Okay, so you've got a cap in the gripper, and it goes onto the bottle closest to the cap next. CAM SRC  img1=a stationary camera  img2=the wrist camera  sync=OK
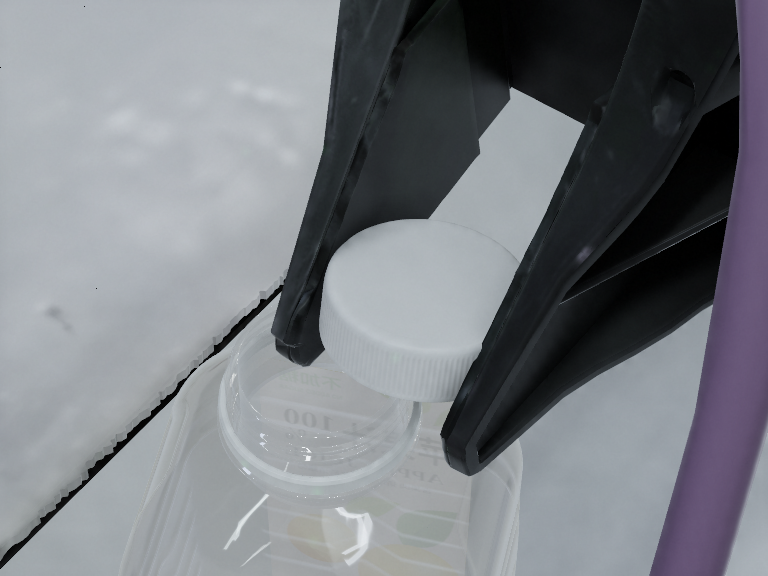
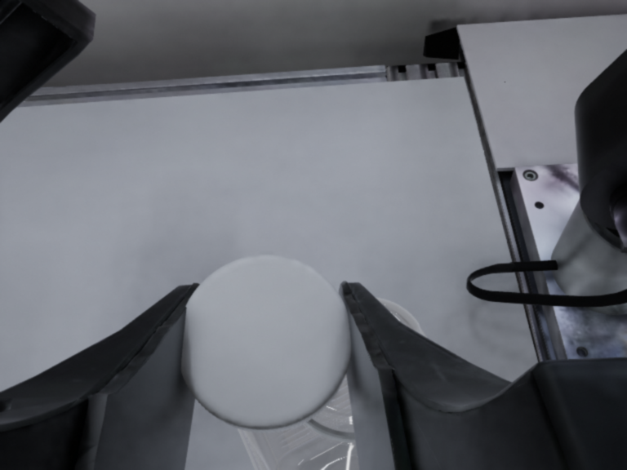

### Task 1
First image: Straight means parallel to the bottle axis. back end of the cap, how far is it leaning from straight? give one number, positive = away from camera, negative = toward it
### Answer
+13°
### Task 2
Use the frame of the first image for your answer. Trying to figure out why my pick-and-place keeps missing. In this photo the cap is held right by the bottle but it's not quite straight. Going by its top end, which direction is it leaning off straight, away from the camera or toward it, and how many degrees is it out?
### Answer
Away from the camera, 13°
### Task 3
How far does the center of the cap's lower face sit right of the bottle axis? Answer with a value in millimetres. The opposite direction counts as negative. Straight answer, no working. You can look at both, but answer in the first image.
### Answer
20
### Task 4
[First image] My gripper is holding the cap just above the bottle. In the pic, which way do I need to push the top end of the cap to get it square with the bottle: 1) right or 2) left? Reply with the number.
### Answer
2
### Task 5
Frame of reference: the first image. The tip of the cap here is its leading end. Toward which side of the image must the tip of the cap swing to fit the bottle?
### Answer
Right
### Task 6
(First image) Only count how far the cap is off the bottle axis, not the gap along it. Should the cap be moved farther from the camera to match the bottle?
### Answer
Yes
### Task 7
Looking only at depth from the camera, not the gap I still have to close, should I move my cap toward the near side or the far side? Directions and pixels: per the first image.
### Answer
Toward the far side.
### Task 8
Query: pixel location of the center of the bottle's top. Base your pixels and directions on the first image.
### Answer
(318, 364)
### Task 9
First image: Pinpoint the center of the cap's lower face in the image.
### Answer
(422, 331)
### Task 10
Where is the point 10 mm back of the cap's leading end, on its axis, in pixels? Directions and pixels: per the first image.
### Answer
(427, 291)
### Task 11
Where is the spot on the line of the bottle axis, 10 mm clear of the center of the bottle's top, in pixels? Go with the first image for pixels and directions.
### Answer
(317, 335)
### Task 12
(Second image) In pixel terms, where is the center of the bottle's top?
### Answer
(351, 350)
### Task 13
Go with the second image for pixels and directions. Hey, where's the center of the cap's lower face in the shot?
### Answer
(267, 346)
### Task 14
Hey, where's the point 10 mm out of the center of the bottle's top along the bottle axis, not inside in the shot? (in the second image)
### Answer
(351, 335)
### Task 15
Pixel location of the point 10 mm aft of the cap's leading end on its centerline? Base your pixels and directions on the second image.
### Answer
(265, 338)
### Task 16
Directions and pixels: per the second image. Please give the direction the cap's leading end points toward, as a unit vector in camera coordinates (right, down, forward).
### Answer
[-0.02, 0.36, 0.93]
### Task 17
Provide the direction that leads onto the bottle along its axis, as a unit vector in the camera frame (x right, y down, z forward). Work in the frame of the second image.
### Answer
[0.06, 0.56, 0.82]
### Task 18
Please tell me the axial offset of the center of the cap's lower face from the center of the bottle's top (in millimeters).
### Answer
21 mm
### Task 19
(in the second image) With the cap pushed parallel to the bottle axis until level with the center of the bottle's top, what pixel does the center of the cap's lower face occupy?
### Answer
(278, 378)
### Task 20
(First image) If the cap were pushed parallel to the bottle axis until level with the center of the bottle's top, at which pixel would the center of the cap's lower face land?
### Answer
(420, 394)
